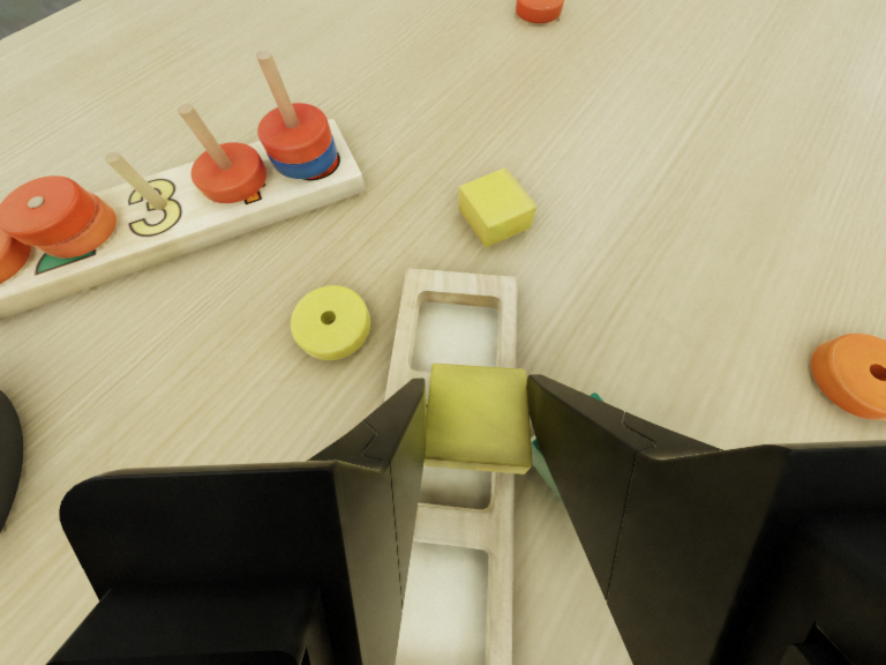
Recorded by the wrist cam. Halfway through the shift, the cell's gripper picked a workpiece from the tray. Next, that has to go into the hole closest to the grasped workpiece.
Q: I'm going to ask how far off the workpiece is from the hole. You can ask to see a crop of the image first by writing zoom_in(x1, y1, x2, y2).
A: zoom_in(340, 300, 590, 550)
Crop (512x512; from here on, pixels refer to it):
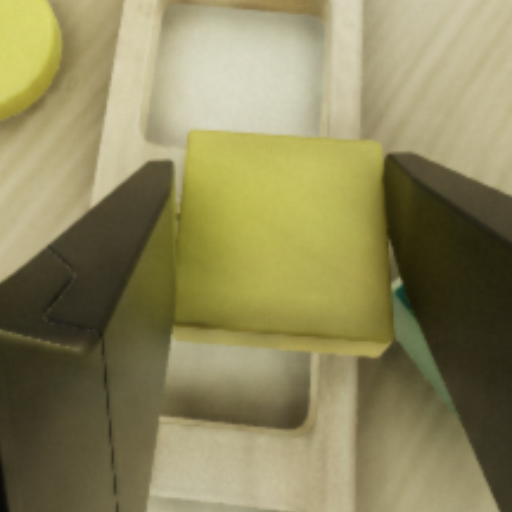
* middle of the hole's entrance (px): (215,310)
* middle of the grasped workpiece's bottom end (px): (277,249)
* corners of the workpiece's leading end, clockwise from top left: (189,155), (369,168), (380,359), (170,342)
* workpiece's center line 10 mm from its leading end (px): (282,226)
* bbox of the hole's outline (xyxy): [94, 196, 325, 440]
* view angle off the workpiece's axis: 20°
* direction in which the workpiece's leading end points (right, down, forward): [-0.01, 0.56, 0.83]

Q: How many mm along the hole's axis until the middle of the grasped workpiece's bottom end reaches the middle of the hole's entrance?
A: Unclear from nearly end-on: roughly 21 to 36 mm. A side view would settle it.
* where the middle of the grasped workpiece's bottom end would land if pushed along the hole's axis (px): (269,267)
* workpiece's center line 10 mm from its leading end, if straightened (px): (281,239)

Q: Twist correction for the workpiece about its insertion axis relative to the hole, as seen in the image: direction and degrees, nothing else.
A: clockwise 2°

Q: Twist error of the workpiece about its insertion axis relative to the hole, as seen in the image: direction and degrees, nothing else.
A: counterclockwise 2°

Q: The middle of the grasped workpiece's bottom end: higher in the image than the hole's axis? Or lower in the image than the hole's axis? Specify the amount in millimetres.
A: higher, 7.9 mm

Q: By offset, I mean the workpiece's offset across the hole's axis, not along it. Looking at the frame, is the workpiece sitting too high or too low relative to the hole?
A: Too high

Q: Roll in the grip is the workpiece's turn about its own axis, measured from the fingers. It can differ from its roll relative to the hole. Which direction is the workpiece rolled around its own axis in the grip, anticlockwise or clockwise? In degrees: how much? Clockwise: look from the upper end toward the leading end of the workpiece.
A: clockwise, 6°

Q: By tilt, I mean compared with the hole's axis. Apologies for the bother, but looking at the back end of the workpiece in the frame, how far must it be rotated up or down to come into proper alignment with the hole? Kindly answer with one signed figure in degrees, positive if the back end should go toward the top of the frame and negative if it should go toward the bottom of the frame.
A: -11°

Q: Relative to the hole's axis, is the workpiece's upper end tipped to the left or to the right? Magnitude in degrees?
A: right, 1°
